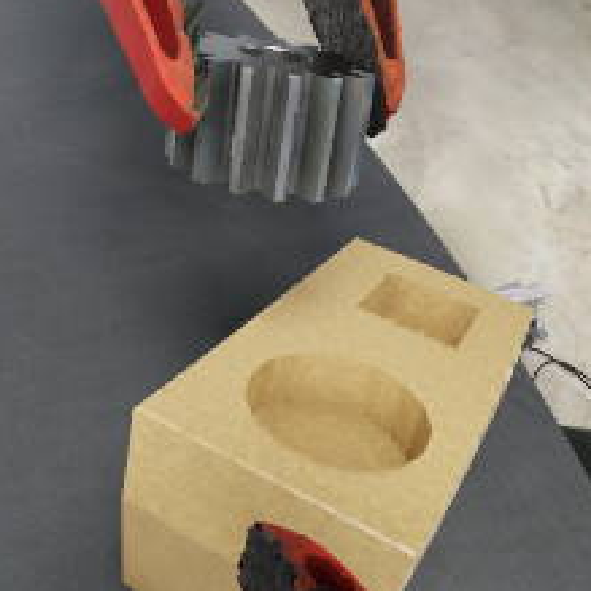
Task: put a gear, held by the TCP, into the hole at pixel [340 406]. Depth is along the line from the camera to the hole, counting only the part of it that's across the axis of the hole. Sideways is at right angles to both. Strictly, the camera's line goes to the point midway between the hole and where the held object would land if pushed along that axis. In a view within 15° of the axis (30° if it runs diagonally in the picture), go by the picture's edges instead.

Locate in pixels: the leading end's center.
x=261, y=165
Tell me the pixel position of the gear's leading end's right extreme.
x=357, y=185
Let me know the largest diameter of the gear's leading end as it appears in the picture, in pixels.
193
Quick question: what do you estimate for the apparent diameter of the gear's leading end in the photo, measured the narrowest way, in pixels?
62
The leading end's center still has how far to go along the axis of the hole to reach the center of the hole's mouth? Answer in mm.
44.6 mm
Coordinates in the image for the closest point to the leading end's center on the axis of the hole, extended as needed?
x=389, y=219
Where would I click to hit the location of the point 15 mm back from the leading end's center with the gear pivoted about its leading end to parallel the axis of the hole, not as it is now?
x=269, y=98
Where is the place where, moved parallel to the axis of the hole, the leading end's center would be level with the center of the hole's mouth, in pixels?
x=233, y=340
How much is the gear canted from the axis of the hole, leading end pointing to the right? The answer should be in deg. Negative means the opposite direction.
0
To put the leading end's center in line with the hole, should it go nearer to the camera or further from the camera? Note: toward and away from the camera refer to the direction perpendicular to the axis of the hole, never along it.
nearer
